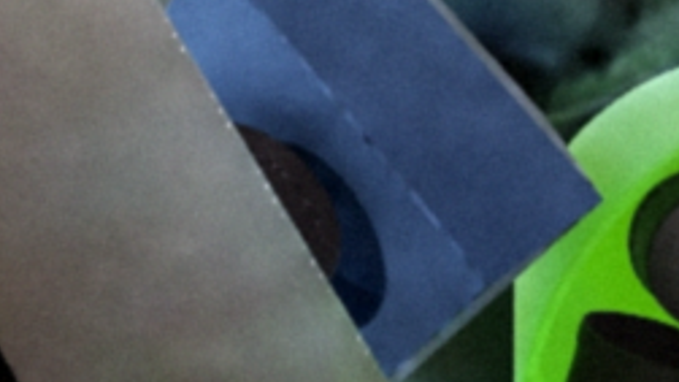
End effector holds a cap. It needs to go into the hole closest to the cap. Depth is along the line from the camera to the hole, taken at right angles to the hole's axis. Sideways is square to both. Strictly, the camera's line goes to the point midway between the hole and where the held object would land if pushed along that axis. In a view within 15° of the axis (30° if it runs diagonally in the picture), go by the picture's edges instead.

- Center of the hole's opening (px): (306, 237)
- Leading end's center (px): (251, 211)
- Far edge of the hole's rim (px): (258, 264)
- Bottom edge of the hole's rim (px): (361, 328)
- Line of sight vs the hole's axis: 56 deg
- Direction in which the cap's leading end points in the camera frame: [0.50, -0.50, 0.71]
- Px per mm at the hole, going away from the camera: 3.5
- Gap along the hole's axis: 6 mm
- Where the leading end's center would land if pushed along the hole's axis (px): (279, 194)
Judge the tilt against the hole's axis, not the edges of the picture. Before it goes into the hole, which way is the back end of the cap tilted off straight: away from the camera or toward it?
The back end is tilted 9° toward the camera.
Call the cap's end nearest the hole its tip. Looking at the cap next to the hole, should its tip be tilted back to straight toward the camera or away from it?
Its tip should be tilted back toward the camera.
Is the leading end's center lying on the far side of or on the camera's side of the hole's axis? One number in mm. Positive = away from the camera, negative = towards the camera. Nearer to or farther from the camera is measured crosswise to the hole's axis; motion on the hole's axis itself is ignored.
1
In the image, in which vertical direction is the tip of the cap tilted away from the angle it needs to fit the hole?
Up
